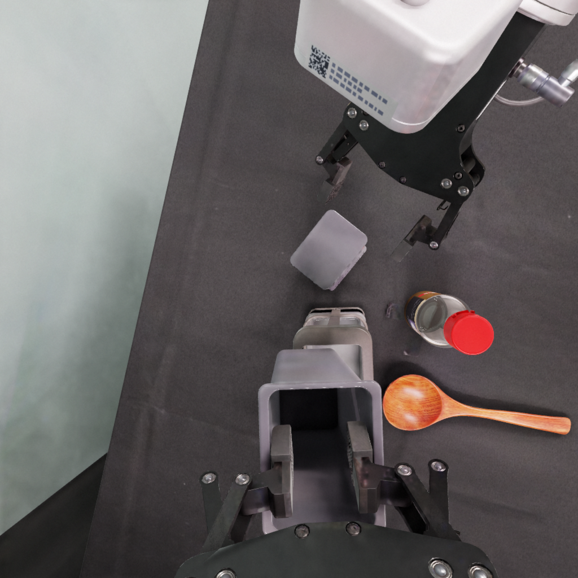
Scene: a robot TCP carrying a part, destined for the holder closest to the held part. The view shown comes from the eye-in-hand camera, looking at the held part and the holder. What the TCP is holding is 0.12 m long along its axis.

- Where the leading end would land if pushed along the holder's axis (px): (310, 382)
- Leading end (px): (308, 389)
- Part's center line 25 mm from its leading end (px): (309, 399)
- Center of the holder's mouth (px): (333, 385)
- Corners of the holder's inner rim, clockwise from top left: (301, 345), (362, 344), (365, 426), (304, 425)
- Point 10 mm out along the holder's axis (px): (332, 389)
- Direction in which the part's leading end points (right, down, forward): [0.00, 0.01, 1.00]
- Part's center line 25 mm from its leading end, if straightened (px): (304, 400)
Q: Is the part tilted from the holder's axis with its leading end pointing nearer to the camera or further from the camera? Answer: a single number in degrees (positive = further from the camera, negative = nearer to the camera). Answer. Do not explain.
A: +4.5
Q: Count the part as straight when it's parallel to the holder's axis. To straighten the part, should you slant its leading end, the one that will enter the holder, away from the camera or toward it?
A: toward
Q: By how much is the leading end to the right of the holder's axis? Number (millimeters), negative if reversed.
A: -17.2
